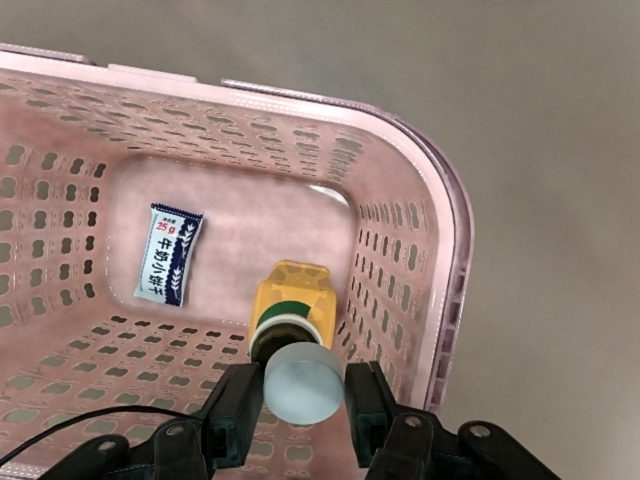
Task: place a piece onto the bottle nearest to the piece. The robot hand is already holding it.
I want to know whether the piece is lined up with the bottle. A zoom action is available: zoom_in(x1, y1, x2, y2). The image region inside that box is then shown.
zoom_in(210, 290, 400, 480)
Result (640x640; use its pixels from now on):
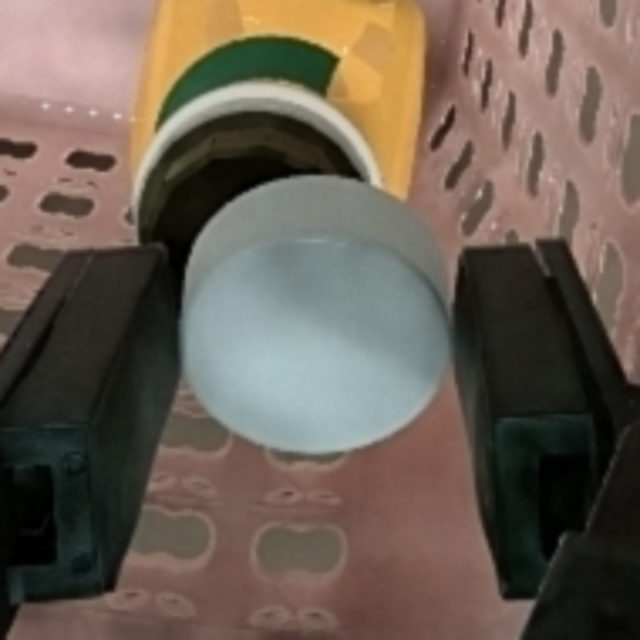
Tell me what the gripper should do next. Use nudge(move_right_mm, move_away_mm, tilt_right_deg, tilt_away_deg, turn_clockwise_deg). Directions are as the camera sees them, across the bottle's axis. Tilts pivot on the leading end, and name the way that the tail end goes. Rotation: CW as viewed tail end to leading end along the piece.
nudge(-10.9, -1.1, -3, -13, 0)
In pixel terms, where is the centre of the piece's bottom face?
(317, 285)
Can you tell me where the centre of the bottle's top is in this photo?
(249, 249)
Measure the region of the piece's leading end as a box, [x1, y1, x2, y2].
[185, 173, 448, 389]
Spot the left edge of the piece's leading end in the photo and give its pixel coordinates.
(186, 271)
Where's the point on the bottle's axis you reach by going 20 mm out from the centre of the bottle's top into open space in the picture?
(234, 320)
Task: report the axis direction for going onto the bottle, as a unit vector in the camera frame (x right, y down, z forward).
[-0.01, -0.09, 1.00]
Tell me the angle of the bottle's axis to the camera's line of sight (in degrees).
27°
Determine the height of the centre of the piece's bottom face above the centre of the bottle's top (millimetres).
5.8 mm
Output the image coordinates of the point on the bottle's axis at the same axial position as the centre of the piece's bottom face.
(245, 268)
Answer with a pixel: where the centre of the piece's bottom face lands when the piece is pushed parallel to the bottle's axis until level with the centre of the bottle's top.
(319, 266)
